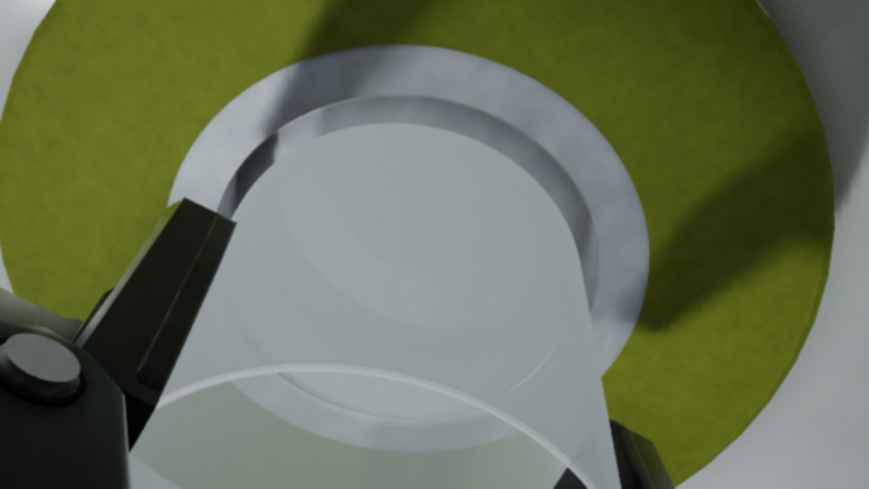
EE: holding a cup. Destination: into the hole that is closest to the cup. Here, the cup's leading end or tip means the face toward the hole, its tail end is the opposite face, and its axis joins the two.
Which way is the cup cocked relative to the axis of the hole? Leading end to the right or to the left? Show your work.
Leading end at (401, 283)
30 mm back along its center line: (371, 449)
If it were straight, that would be at (380, 459)
The difference has a component of 9.9 px to the left
At about 10.38 px/mm, that's 9.9 / 10.38 = 1.0 mm
Its tail end leans asin(1.0 / 30) = 2° that way, so its leading end points to the right
Answer: right
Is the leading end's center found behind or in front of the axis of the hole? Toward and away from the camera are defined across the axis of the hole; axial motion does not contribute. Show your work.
Leading end at (401, 283), hole at (403, 271)
Gap along the axis ≈ 5.9 mm
Pushed straight in, it lands at (404, 256)
Its miss has a component of 15.0 px toward the viewer
Scale that way ≈ 6.62 px/mm
Offset = 15.0 / 6.62 = 2.3 mm
Answer: in front
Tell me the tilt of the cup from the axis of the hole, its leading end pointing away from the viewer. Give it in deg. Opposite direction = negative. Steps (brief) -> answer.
Leading end at (401, 283)
30 mm back along its center line: (371, 449)
If it were straight, that would be at (380, 459)
The difference has a component of 9.1 px toward the viewer
At about 7.69 px/mm, that's 9.1 / 7.69 = 1.2 mm
Its tail end leans asin(1.2 / 30) = 2° that way, so its leading end points away from the viewer
Answer: +2
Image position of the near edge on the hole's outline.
(423, 95)
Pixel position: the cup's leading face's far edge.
(384, 422)
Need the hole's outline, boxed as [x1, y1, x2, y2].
[211, 94, 599, 419]
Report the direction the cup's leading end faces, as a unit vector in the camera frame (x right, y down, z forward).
[0.10, -0.47, 0.87]
